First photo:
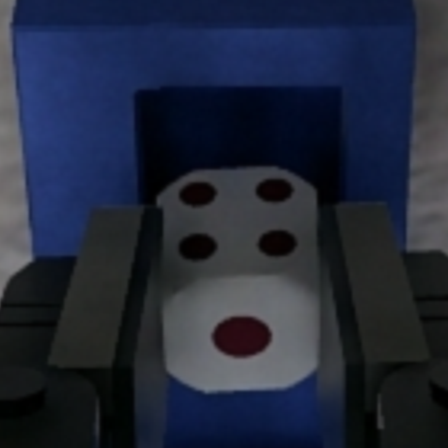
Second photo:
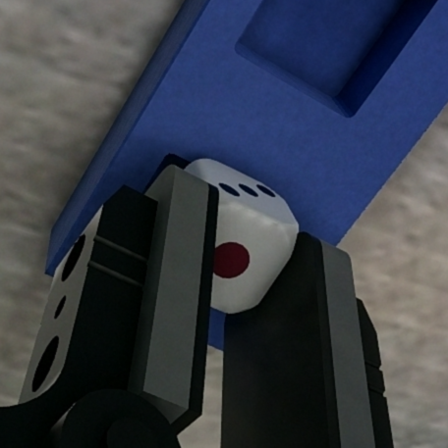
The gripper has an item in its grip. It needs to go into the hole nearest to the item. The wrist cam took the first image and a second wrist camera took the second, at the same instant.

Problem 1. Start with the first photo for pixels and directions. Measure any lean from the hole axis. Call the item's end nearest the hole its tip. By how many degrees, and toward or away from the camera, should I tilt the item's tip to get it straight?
3 degrees, away from the camera.
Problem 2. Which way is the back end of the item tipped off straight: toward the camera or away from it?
The back end is tipped away from the camera.
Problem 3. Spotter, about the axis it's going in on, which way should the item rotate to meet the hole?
Clockwise
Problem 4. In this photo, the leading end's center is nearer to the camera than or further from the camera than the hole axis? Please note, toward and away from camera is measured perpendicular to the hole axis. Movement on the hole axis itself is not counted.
Further
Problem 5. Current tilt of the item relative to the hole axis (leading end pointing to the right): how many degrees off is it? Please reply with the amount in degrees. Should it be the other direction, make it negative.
0
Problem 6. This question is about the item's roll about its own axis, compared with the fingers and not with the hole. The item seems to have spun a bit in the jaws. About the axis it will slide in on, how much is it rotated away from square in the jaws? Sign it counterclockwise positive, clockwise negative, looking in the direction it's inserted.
2°
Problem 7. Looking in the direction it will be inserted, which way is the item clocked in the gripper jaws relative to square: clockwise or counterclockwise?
Counterclockwise
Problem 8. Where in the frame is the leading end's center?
(239, 223)
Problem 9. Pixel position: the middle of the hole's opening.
(242, 173)
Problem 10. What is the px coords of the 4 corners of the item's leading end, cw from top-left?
(157, 168), (313, 161), (316, 275), (168, 282)
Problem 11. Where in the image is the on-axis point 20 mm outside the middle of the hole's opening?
(244, 304)
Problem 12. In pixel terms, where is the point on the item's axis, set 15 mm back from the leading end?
(241, 328)
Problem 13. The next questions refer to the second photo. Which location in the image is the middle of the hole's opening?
(192, 235)
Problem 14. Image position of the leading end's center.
(213, 212)
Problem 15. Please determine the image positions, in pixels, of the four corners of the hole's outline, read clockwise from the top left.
(168, 150), (285, 211), (213, 309), (100, 258)
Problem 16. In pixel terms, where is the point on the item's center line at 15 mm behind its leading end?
(228, 256)
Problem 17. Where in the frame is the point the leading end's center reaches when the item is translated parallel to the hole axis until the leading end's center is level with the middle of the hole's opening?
(212, 209)
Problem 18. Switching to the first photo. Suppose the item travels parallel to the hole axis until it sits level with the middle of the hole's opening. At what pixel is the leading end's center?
(239, 216)
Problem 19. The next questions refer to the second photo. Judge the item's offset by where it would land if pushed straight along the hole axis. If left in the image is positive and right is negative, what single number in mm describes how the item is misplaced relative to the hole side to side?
-4.0 mm
